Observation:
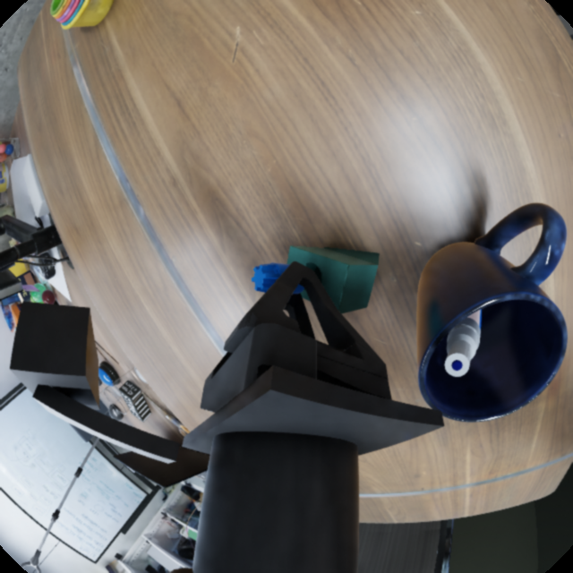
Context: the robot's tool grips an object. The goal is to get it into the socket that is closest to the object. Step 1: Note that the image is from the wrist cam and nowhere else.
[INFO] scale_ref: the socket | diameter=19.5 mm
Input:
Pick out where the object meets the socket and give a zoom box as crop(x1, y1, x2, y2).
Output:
crop(230, 230, 330, 330)
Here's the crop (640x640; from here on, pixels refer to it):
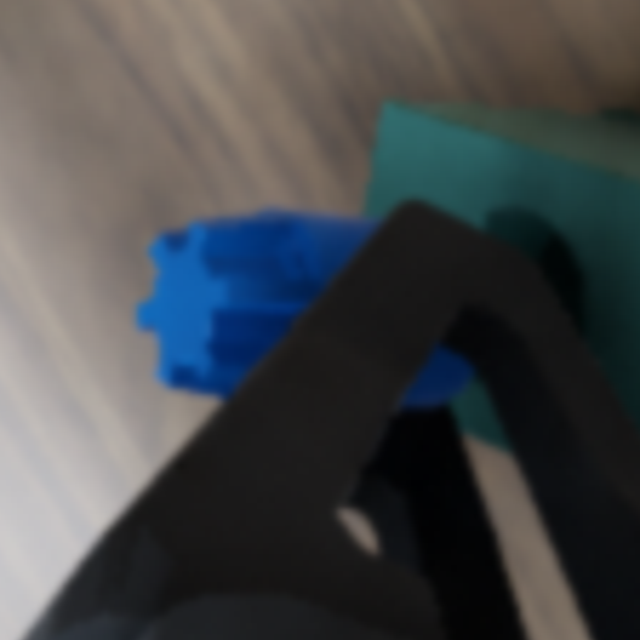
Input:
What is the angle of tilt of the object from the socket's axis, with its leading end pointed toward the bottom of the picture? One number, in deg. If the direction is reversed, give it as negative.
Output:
5
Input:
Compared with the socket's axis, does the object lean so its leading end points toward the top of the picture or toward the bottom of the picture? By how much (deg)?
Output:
5 degrees down
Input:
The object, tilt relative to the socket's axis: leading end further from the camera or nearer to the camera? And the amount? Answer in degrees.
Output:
5 degrees nearer
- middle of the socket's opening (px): (510, 301)
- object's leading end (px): (430, 315)
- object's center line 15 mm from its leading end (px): (305, 310)
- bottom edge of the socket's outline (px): (515, 396)
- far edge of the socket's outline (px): (442, 305)
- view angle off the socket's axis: 41 degrees
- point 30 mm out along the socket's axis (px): (290, 313)
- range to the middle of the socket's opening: 17.5 cm
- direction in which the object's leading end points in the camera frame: [0.79, 0.02, 0.61]
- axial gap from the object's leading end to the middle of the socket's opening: 12 mm
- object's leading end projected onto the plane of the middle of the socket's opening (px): (513, 310)
